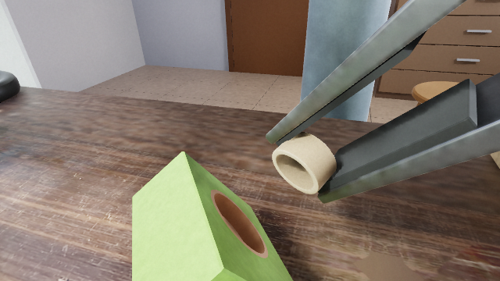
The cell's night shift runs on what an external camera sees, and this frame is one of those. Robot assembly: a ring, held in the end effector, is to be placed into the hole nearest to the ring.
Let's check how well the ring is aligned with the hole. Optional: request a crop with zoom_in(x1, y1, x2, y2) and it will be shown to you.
zoom_in(200, 120, 360, 280)
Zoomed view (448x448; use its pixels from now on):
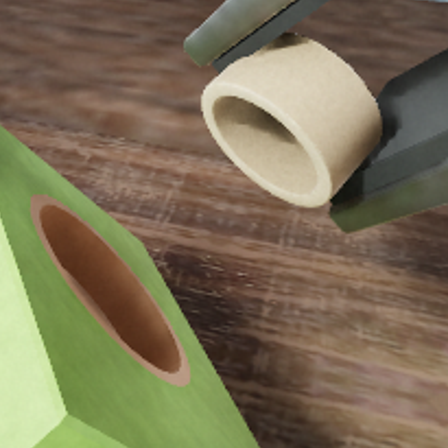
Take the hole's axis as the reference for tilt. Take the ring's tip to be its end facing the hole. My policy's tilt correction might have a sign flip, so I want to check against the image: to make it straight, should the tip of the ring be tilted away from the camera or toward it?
The tip should be tilted away from the camera.
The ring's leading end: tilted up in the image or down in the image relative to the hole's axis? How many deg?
4° down
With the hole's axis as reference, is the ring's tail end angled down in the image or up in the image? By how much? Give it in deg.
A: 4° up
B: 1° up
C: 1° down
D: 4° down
A
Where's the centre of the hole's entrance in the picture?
(111, 284)
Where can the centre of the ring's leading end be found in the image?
(262, 147)
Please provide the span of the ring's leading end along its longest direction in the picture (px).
167
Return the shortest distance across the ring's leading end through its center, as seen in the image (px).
70
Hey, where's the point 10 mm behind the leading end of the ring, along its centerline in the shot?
(309, 97)
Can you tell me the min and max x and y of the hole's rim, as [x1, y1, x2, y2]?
[39, 204, 180, 373]
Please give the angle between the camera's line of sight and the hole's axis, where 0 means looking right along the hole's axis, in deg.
76
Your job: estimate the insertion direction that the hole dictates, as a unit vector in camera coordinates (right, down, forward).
[-0.74, 0.67, 0.02]
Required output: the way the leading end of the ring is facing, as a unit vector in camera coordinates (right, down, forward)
[-0.68, 0.61, -0.40]
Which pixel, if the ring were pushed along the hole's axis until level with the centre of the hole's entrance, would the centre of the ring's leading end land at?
(113, 281)
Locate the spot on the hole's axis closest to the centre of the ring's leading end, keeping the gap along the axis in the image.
(262, 147)
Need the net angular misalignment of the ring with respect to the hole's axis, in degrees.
25
